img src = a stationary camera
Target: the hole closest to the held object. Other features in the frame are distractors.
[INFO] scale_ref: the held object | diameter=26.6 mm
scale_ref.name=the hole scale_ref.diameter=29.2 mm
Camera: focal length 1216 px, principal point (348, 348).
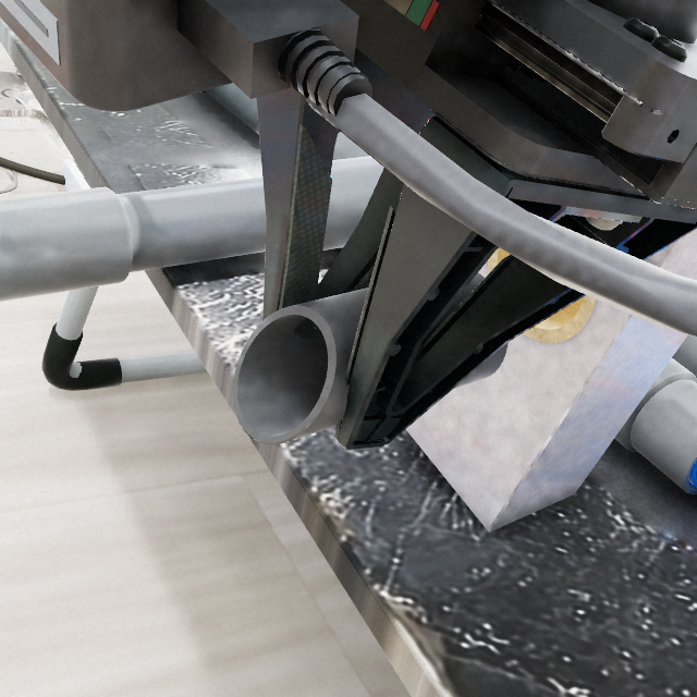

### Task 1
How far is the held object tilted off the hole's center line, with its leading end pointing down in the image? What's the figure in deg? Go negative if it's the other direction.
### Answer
0.7

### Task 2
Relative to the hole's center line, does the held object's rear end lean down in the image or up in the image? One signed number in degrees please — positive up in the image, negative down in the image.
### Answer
0.7

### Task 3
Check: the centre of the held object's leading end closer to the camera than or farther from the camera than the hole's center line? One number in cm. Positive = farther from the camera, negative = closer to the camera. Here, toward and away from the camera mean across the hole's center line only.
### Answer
-0.43

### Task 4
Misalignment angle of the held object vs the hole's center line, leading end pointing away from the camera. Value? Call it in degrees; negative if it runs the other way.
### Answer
-0.4
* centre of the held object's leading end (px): (467, 323)
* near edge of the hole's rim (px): (583, 259)
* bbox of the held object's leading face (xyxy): [428, 266, 509, 379]
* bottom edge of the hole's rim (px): (556, 328)
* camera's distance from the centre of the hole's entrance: 30.8 cm
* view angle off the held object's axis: 47.6 degrees
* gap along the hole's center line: 3.24 cm
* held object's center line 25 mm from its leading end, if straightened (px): (386, 347)
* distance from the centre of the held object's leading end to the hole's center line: 0.82 cm
